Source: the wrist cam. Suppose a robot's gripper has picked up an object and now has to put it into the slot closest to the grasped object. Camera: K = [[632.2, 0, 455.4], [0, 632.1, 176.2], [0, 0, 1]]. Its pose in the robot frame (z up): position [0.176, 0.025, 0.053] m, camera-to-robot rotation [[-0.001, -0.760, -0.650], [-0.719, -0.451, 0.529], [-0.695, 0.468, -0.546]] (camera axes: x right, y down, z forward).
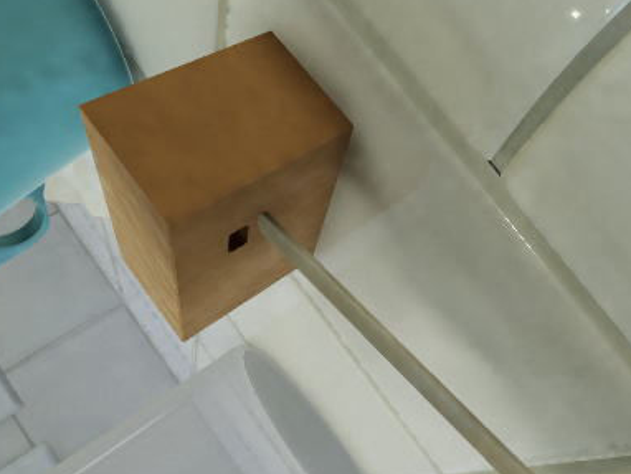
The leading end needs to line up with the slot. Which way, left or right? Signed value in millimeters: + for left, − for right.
5.2
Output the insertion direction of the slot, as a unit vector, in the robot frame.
[0.42, 0.91, 0.00]
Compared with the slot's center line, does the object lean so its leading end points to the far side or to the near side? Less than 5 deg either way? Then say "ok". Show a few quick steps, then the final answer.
If it were straight, the object would be seen about 70° from end-on
It's seen about 58° from end-on
Its tail end leans 70 - 58 = 12° to the near side, so its leading end points to the far side
=> Far side
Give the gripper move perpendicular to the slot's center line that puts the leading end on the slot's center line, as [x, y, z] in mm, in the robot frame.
[-4.8, 2.2, 3.9]
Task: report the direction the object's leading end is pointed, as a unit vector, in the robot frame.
[0.20, 0.98, 0.03]
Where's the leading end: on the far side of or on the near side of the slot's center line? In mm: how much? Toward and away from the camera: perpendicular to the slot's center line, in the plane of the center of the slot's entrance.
Near side, 4.0 mm
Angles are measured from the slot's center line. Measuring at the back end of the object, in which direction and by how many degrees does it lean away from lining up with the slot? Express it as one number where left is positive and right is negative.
-5°
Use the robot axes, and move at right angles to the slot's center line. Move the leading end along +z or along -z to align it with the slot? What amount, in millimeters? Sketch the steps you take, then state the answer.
Move right ≈ -5.2 mm, along [0.26, -0.12, -0.96]
Move to the far side ≈ 4.0 mm, along [-0.87, 0.40, -0.28]
z: -5.2 × -0.96 + 4.0 × -0.28 = 3.9 mm
=> +z, 3.9 mm
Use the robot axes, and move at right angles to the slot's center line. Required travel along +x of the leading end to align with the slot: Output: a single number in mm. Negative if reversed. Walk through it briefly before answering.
Move right ≈ -5.2 mm, along [0.26, -0.12, -0.96]
Move to the far side ≈ 4.0 mm, along [-0.87, 0.40, -0.28]
x: -5.2 × 0.26 + 4.0 × -0.87 = -4.8 mm
=> -4.8
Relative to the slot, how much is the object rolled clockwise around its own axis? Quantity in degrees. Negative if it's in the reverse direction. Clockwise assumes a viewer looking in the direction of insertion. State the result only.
7
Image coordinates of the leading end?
(260, 218)
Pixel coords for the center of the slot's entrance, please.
(238, 239)
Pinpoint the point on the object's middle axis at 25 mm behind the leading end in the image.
(354, 311)
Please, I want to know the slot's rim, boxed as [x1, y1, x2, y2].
[228, 225, 248, 252]
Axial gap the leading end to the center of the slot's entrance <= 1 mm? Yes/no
Yes
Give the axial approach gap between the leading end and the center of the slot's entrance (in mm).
0.8 mm
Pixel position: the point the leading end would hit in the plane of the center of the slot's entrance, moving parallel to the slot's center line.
(258, 215)
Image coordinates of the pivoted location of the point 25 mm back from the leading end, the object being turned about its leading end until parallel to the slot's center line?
(347, 327)
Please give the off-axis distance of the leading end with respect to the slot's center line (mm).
6.6 mm
